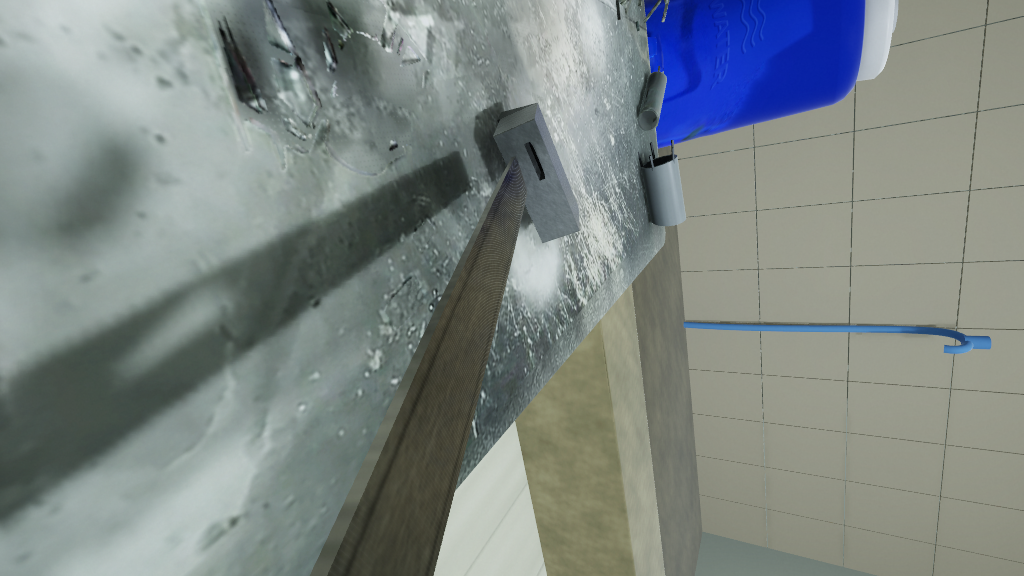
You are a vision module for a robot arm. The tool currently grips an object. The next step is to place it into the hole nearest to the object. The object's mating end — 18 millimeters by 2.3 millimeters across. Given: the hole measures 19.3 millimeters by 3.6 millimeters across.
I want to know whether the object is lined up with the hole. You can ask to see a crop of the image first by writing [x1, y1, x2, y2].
[460, 110, 620, 270]
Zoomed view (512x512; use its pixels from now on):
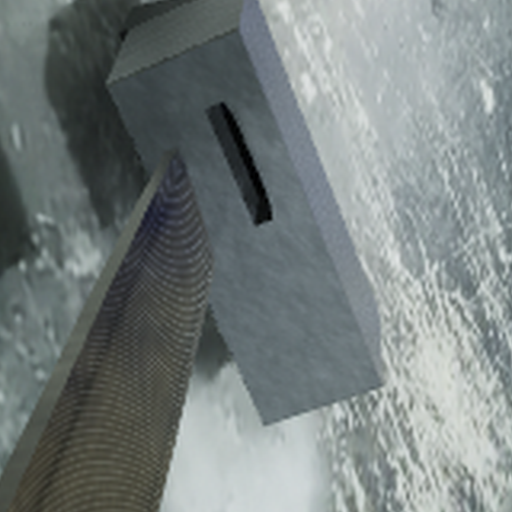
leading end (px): [192, 210]
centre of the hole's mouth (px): [241, 164]
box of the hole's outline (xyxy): [204, 104, 272, 224]
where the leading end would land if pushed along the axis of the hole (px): [204, 153]
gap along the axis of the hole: 22 mm
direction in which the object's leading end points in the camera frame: [0.13, -0.55, 0.82]
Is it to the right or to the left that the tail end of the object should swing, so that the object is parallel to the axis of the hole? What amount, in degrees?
right, 2°
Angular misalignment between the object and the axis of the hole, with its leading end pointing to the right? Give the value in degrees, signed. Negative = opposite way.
+2
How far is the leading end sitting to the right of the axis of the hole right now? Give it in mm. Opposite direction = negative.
-6
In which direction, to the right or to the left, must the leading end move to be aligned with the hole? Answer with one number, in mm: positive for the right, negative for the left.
+6
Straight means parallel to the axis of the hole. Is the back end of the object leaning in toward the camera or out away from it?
toward
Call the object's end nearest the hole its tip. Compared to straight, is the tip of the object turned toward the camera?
No
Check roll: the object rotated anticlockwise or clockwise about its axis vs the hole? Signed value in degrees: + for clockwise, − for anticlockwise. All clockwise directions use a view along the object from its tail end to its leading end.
+6
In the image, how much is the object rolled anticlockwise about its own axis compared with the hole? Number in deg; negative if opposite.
-6
